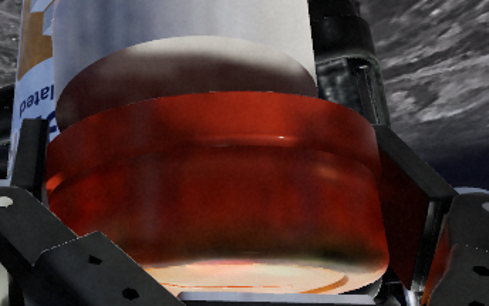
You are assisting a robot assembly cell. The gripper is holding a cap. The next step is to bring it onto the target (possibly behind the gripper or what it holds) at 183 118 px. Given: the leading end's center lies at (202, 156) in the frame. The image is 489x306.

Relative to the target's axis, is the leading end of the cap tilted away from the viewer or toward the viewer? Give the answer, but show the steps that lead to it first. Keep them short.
If it were straight, the cap would be seen about 61° from end-on
It's seen about 70° from end-on
Its back end leans 70 - 61 = 9° away from the viewer, so its leading end points toward the viewer
Answer: Toward

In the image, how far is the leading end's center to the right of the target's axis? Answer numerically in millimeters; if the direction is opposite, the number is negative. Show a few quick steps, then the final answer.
Leading end at (202, 156), target at (183, 118)
Gap along the axis ≈ 8.4 mm
Pushed straight on, it lands at (199, 127)
Its miss has a component of 15.6 px to the right
Scale that way ≈ 4.15 px/mm
Offset = 15.6 / 4.15 = 3.8 mm
Answer: 3.8

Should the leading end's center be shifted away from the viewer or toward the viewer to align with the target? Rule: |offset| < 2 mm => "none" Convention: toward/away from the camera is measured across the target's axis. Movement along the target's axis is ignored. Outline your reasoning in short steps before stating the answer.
Leading end at (202, 156), target at (183, 118)
Gap along the axis ≈ 8.4 mm
Pushed straight on, it lands at (199, 127)
Its miss has a component of 9.4 px away from the viewer
Scale that way ≈ 2.14 px/mm
Offset = 9.4 / 2.14 = 4.4 mm
Answer: Toward

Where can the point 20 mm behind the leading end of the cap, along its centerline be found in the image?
(209, 239)

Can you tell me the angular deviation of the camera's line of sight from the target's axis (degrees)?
58

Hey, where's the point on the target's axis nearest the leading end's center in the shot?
(185, 149)
